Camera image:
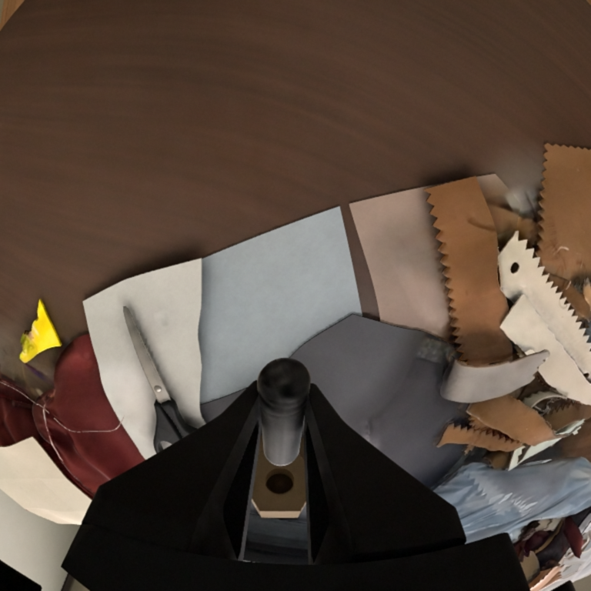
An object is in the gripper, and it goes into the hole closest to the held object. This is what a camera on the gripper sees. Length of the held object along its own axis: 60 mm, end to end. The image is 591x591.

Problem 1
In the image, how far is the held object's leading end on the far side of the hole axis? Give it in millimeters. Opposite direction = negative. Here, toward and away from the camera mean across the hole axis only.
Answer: -5

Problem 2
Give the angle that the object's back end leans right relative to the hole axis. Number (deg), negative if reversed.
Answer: -0.9

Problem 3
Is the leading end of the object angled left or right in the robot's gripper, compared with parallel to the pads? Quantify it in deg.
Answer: 0.2° right

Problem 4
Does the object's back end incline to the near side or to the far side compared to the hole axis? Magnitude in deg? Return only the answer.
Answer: 3.6° to the far side

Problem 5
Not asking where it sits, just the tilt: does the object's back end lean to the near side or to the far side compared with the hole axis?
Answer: Far side

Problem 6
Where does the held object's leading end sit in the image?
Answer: [280, 453]

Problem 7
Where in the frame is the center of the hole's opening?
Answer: [279, 480]

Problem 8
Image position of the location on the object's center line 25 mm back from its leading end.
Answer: [281, 427]

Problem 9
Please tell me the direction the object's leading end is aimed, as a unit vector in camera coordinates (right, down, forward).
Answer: [-0.05, 0.81, 0.58]

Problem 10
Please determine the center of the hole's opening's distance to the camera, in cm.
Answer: 21.1 cm

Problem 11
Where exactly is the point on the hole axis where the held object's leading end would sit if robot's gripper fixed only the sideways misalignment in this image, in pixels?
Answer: [281, 444]

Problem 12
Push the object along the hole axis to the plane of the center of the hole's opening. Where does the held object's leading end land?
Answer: [279, 487]
